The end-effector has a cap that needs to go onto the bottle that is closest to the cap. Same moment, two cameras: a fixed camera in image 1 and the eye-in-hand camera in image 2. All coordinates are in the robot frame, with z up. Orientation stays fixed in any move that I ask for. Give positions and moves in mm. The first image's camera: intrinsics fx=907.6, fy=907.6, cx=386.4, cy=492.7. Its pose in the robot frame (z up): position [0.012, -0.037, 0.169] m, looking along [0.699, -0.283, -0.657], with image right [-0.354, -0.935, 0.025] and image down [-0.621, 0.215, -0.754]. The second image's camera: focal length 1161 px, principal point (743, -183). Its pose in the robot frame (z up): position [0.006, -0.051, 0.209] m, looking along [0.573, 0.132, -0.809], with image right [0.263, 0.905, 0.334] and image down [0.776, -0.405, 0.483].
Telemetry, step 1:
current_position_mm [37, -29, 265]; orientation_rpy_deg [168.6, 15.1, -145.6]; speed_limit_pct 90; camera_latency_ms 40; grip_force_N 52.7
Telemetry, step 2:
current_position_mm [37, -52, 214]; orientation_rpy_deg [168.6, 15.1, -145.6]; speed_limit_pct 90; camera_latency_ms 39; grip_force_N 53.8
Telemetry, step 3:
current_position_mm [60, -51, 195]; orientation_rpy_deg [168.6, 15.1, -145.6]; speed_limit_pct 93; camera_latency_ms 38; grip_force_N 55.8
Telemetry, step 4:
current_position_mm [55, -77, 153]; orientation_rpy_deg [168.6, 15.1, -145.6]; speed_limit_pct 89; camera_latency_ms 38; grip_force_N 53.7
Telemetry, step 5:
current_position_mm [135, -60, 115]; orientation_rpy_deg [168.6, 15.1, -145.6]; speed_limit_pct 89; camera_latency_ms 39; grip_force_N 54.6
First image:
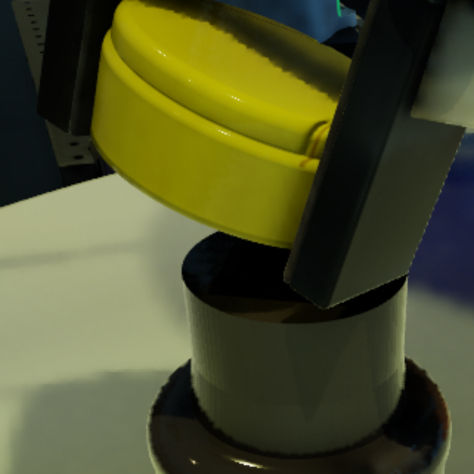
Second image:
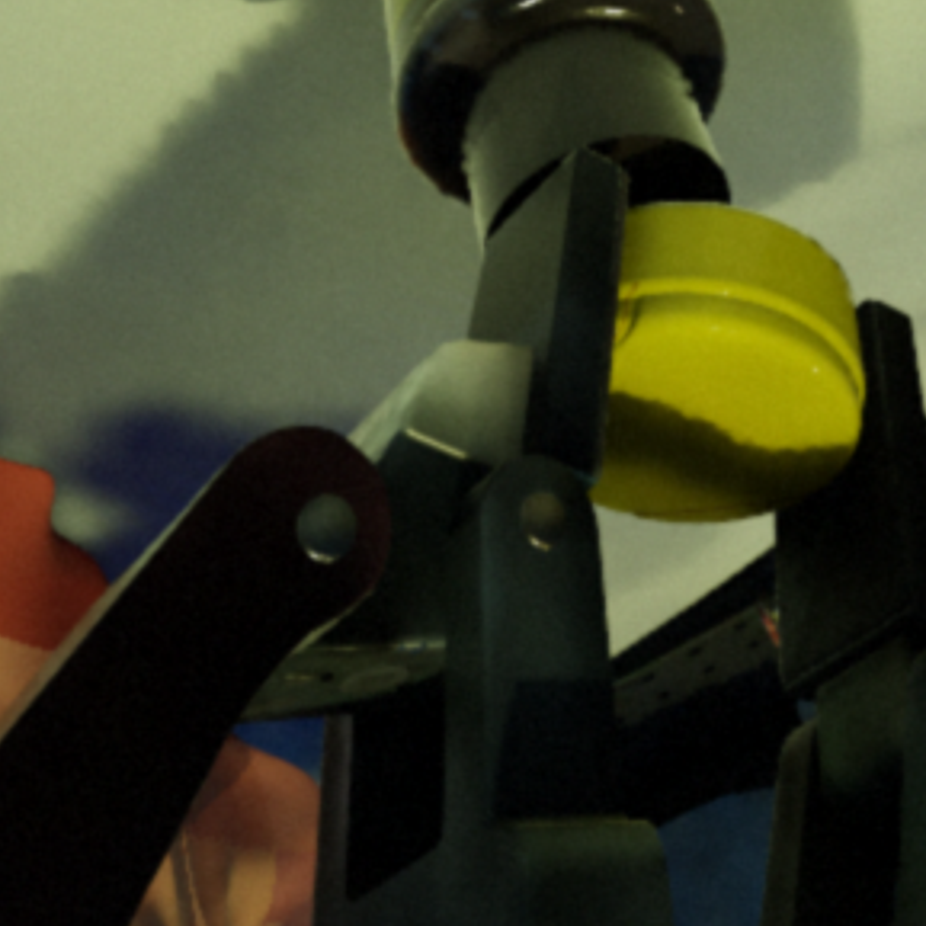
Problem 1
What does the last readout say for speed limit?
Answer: 89%
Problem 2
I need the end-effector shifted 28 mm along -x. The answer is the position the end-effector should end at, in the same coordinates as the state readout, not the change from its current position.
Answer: [107, -60, 115]
